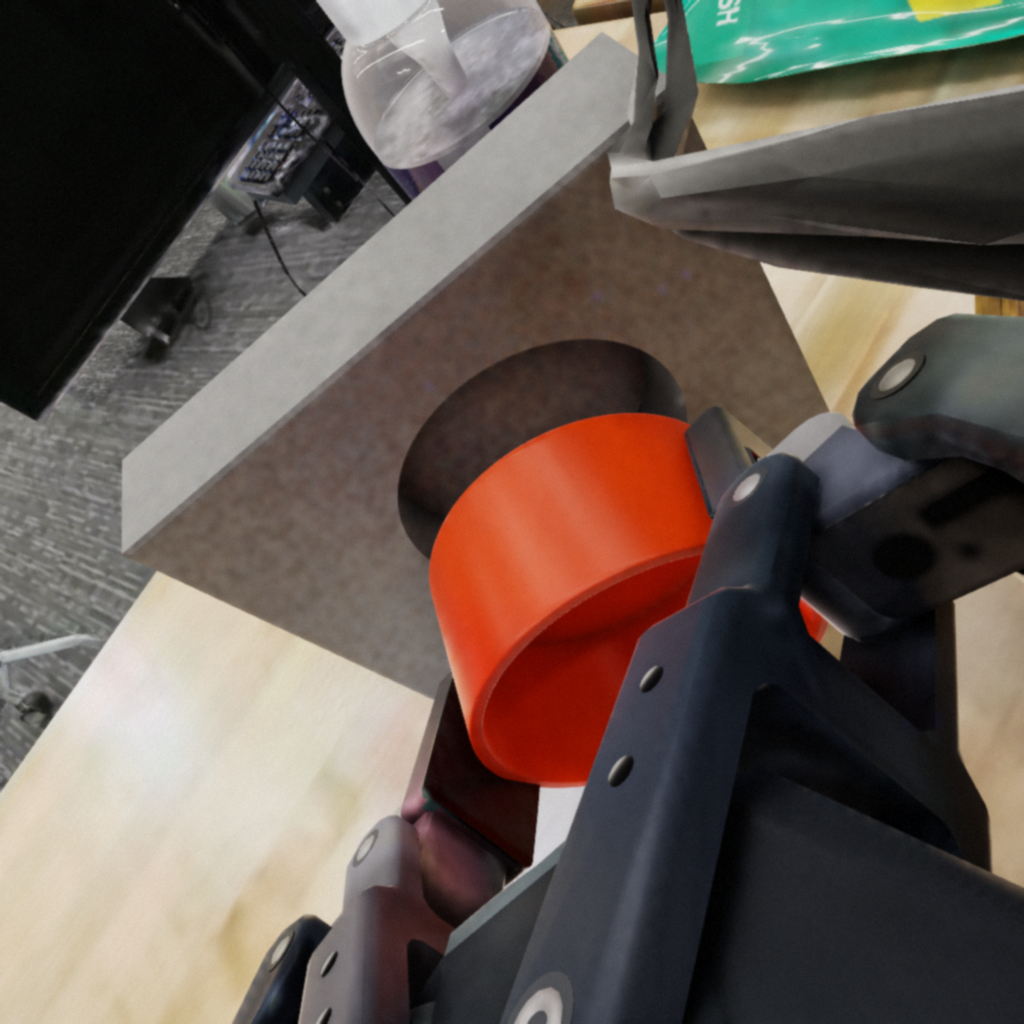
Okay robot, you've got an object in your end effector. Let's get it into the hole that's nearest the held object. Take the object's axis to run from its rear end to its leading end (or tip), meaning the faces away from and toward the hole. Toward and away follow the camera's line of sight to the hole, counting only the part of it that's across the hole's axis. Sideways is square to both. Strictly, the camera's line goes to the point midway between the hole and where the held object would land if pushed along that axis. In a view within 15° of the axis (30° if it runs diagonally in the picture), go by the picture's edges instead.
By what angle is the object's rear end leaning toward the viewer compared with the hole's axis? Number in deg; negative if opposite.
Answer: 1.2
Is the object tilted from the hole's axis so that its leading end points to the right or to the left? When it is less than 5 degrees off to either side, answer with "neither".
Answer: neither
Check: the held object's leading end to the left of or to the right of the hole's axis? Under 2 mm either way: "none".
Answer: none
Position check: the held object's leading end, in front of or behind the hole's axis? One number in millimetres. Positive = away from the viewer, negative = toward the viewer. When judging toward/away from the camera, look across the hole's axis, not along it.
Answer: 1
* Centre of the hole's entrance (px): (548, 473)
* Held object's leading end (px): (581, 537)
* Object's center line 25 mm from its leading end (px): (635, 640)
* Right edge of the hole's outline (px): (684, 397)
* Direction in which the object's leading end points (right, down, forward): [-0.30, -0.67, 0.68]
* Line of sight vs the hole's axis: 46.9 degrees
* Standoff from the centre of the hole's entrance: 18 mm
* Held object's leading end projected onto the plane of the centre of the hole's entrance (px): (547, 476)
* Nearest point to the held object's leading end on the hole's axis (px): (581, 533)
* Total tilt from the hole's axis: 1.5 degrees
